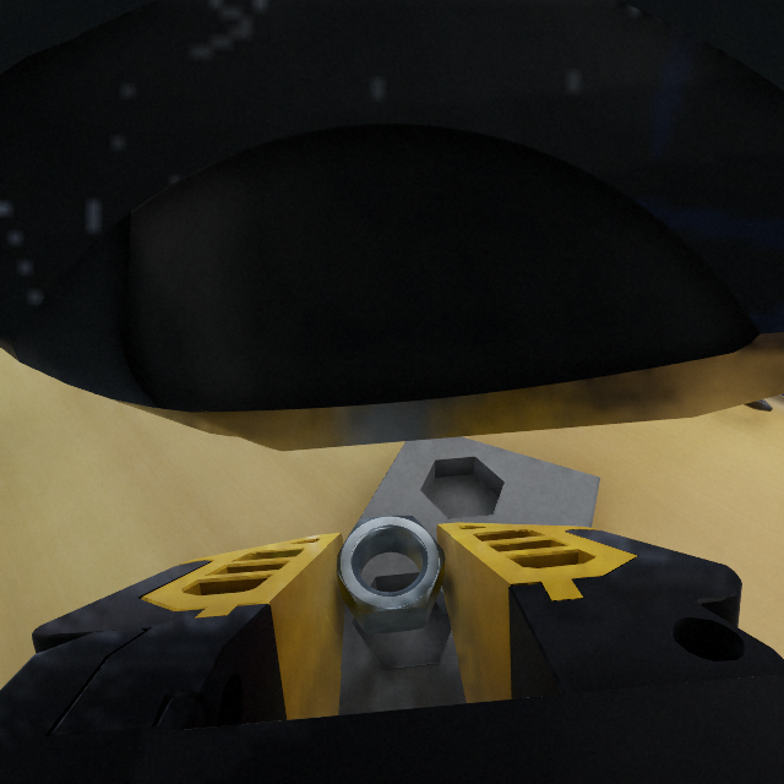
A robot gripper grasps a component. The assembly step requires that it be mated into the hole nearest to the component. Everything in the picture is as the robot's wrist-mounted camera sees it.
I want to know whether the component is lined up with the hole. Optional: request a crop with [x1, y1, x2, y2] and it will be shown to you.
[280, 520, 500, 740]
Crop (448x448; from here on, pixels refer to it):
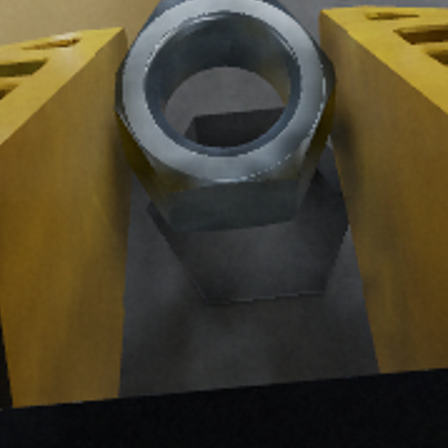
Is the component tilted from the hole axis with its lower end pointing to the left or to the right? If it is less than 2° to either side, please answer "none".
none
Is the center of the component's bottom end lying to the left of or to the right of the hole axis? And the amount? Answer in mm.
Left, 3.0 mm
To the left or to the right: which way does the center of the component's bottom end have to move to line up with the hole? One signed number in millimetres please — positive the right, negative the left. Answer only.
3.0
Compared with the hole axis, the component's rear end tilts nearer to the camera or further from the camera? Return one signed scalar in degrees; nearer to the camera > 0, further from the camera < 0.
1
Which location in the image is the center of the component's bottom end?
(225, 131)
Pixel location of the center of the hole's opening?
(254, 198)
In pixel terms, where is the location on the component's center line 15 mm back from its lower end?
(221, 62)
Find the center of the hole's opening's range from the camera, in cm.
13.8 cm
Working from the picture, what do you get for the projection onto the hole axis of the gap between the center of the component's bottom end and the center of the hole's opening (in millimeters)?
17.5 mm
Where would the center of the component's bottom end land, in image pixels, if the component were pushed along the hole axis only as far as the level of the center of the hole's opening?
(230, 200)
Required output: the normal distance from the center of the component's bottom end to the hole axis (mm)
3.0 mm
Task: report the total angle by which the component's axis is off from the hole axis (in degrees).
1°
